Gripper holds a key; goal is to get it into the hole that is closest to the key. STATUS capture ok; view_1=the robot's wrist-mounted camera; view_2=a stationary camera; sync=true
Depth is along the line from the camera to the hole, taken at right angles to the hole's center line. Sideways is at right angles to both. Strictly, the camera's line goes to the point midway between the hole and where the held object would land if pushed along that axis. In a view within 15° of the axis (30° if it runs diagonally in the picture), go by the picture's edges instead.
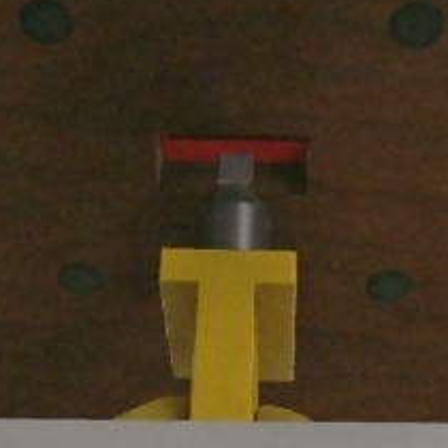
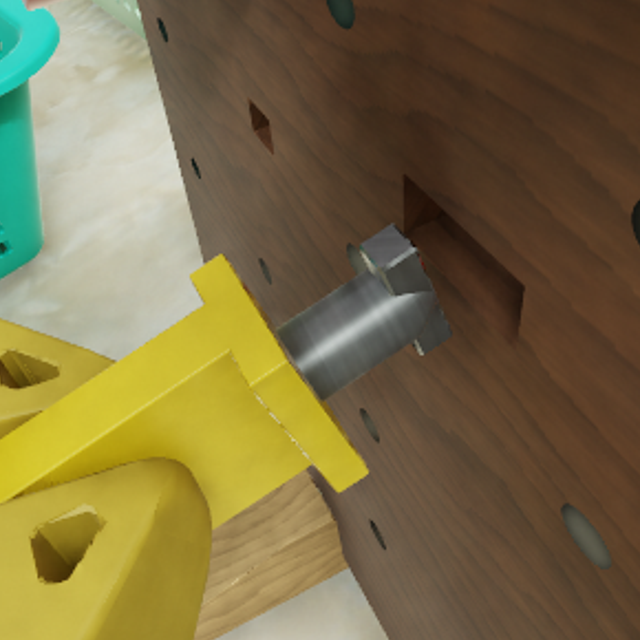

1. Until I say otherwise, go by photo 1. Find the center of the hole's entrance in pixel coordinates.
[231, 164]

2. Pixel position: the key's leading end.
[237, 190]

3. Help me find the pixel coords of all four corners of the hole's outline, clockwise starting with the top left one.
[153, 133], [309, 136], [307, 193], [157, 190]

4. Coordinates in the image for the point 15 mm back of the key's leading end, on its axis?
[231, 304]

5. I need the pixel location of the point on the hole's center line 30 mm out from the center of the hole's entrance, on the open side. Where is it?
[219, 354]

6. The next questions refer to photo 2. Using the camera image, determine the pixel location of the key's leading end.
[424, 281]

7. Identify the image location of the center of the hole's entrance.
[457, 256]

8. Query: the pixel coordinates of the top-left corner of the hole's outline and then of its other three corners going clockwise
[403, 172], [526, 287], [518, 350], [404, 231]

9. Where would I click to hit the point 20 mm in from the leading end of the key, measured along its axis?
[254, 394]

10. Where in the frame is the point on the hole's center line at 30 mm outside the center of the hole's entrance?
[179, 381]

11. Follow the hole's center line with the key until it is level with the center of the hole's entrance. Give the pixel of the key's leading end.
[462, 264]

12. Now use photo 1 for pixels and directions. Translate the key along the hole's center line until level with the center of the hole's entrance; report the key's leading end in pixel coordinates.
[238, 166]

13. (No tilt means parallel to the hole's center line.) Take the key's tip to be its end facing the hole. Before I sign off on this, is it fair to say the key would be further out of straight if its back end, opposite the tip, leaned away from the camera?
Yes

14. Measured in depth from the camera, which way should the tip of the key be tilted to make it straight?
Away from the camera

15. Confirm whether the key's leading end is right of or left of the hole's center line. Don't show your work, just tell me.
Right

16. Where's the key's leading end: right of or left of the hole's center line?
Right

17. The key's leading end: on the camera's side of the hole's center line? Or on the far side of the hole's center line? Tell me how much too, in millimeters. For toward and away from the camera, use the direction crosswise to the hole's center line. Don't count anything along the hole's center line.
0.4 mm to the far side

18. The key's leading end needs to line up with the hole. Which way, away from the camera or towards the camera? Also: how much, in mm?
0.4 mm towards

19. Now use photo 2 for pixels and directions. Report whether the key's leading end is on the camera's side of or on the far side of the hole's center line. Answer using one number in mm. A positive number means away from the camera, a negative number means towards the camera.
-0.1

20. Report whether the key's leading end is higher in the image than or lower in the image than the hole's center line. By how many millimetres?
0.9 mm lower

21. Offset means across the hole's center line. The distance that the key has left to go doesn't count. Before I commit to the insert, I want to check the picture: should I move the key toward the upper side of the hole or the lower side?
Move it toward the upper side in the picture.
